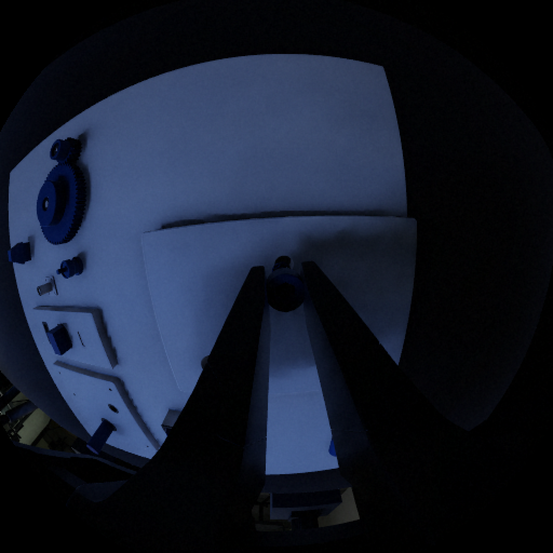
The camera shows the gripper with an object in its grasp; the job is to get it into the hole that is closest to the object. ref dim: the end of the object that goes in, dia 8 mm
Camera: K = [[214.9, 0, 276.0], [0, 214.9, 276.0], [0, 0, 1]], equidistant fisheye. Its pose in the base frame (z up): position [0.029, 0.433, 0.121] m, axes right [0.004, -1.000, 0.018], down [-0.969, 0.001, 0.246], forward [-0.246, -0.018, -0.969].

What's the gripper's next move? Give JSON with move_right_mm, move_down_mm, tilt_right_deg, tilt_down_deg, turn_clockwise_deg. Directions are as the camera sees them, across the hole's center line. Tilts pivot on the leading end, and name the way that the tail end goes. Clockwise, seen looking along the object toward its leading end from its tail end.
{"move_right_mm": 1.7, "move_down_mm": -0.2, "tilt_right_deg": 0, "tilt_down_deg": -2, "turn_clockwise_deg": 0}
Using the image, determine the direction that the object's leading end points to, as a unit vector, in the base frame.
[0.03, 0.01, -1.00]
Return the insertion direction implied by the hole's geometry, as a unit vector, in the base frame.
[0.00, 0.00, -1.00]
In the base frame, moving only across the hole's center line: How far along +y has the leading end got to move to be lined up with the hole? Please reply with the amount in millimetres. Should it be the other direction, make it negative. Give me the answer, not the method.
-1.7
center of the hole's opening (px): (284, 265)
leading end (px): (281, 270)
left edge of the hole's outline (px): (274, 265)
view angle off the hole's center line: 12 degrees
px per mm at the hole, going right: 2.1
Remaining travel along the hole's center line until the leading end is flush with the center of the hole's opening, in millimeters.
Can't tell exactly from nearly end-on: roughly 4 to 16 mm. A side view would help.
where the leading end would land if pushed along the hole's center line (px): (280, 265)
